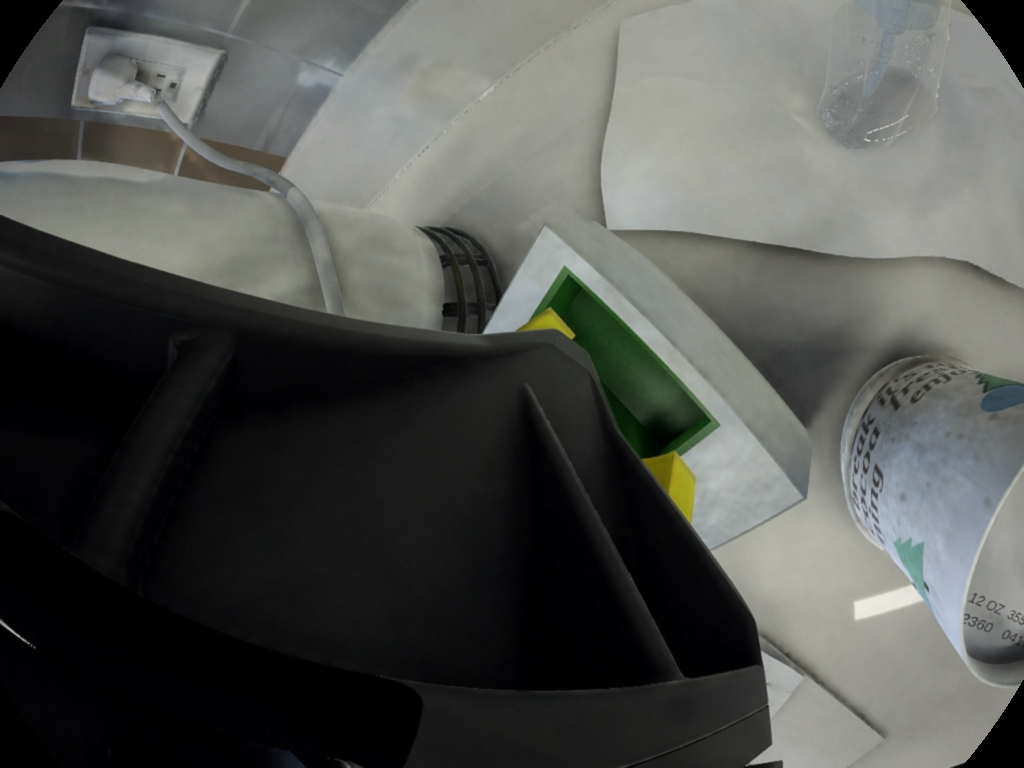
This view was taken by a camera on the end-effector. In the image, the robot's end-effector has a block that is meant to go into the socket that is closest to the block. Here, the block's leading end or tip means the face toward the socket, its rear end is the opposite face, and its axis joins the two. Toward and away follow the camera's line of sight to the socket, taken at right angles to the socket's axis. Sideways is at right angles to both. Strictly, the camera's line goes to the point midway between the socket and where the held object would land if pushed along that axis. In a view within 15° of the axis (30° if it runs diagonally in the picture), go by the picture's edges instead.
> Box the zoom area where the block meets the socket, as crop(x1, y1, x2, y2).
crop(400, 140, 840, 580)
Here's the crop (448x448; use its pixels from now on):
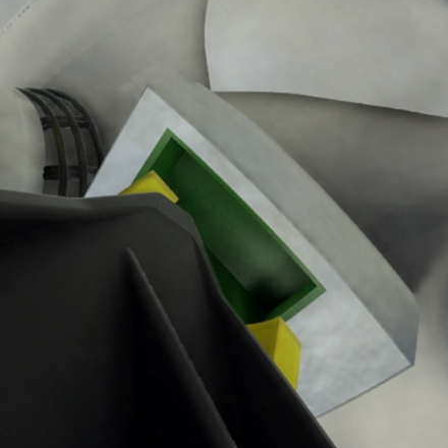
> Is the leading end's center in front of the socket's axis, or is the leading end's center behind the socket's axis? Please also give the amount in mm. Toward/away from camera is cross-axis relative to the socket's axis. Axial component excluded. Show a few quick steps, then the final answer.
Leading end at (191, 288), socket at (213, 241)
Gap along the axis ≈ 24.1 mm
Pushed straight in, it lands at (229, 258)
Its miss has a component of 3.1 px toward the viewer
Scale that way ≈ 2.57 px/mm
Offset = 3.1 / 2.57 = 1.2 mm
Answer: 1.2 mm in front
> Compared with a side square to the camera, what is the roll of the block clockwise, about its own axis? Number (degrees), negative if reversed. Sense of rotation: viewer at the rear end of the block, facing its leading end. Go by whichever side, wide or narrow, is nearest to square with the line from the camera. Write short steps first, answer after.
Across its leading end, its midline runs from (117, 205) to (258, 365)
Square to the camera, that would run from (98, 234) to (285, 342)
So it's rolled about 21° clockwise
Answer: 21
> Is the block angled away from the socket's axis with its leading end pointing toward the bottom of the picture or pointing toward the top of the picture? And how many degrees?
10° up
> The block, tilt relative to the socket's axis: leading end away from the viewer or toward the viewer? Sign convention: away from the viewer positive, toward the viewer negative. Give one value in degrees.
11
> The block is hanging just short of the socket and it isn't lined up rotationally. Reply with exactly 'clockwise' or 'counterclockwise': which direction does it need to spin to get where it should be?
counterclockwise
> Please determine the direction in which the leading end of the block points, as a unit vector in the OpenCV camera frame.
[0.42, -0.37, 0.83]
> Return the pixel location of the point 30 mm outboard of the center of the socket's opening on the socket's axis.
(161, 278)
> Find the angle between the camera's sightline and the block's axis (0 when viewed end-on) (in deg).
32
